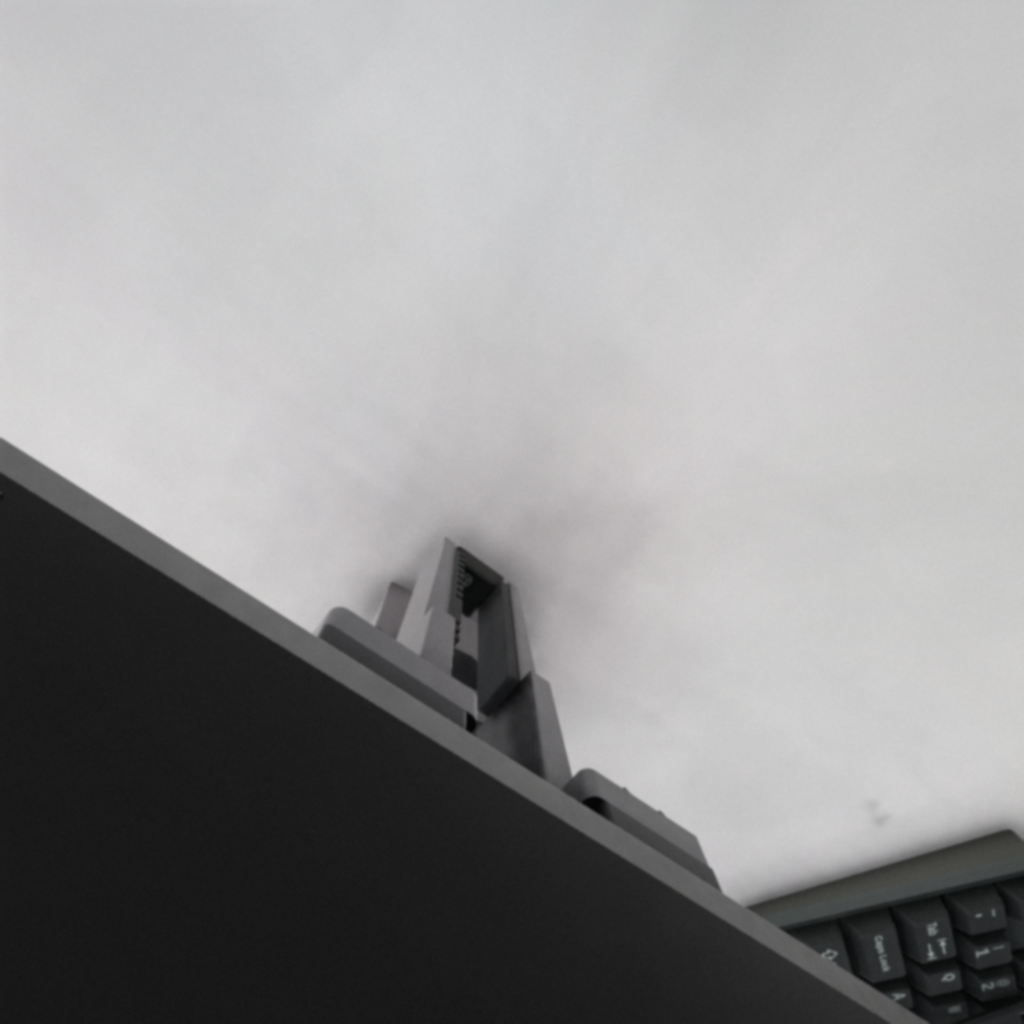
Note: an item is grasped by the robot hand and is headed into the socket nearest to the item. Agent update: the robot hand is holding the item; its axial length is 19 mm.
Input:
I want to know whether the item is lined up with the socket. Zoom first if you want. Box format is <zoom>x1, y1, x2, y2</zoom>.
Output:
<zoom>260, 490, 520, 750</zoom>
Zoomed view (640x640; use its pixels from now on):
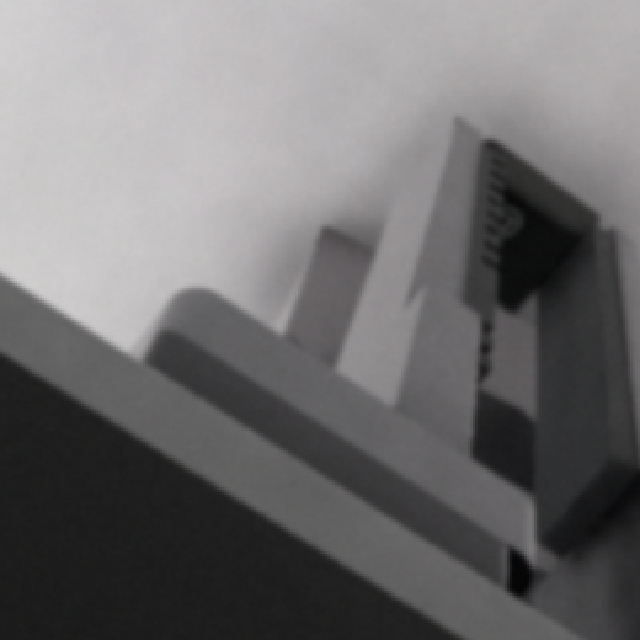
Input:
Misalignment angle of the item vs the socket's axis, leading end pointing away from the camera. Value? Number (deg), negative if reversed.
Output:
2
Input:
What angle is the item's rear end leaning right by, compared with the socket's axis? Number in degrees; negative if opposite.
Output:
10
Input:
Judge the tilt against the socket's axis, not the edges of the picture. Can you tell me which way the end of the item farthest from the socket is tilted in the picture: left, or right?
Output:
Right
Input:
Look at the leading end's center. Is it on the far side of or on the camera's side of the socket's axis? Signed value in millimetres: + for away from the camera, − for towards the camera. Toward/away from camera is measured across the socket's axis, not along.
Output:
9
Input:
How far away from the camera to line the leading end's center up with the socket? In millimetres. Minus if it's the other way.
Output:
-9
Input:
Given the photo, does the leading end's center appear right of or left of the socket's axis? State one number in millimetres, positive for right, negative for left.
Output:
-14
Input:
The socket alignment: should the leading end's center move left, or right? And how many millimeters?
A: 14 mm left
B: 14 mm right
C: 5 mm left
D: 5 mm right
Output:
B
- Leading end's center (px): [457, 283]
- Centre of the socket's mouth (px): [493, 433]
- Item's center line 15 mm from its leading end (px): [529, 201]
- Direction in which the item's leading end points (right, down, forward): [-0.63, 0.73, 0.28]
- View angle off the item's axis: 63°
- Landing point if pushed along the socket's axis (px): [420, 346]
